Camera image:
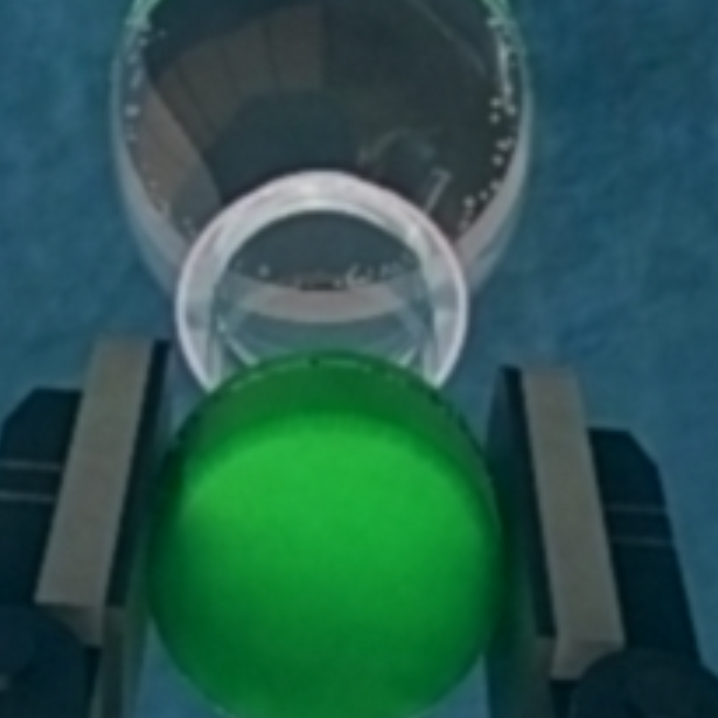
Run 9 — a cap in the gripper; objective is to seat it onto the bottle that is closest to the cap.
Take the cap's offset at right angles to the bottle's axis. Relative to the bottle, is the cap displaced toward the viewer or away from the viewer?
Toward the viewer
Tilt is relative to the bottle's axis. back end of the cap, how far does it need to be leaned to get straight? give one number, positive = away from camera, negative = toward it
+8.7°
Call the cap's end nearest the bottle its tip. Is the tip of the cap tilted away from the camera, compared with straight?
Yes
